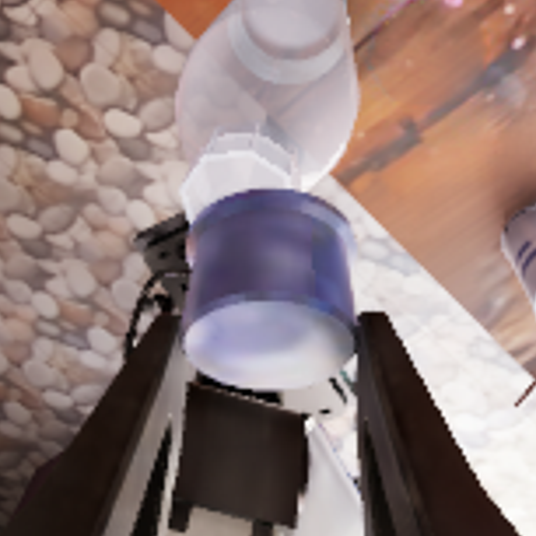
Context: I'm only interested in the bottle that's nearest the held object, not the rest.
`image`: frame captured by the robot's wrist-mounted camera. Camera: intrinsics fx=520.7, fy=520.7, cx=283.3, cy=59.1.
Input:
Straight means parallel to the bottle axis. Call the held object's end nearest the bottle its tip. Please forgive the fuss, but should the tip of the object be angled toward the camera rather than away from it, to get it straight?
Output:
No
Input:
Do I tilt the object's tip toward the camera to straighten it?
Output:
No.
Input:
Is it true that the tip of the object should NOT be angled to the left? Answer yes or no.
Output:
yes
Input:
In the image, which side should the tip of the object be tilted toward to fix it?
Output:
Right
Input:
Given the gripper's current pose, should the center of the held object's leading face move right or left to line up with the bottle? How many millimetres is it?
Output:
left, 8.7 mm
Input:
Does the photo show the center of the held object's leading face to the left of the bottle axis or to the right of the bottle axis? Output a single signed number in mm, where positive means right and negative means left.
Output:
8.7
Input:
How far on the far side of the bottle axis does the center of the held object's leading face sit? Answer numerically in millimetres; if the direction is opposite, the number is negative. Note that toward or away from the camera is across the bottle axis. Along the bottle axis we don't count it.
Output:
-3.1
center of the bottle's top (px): (239, 202)
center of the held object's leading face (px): (271, 245)
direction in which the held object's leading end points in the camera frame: [0.00, -0.56, 0.83]
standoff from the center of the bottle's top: 16.3 mm
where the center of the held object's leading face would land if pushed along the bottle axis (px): (279, 199)
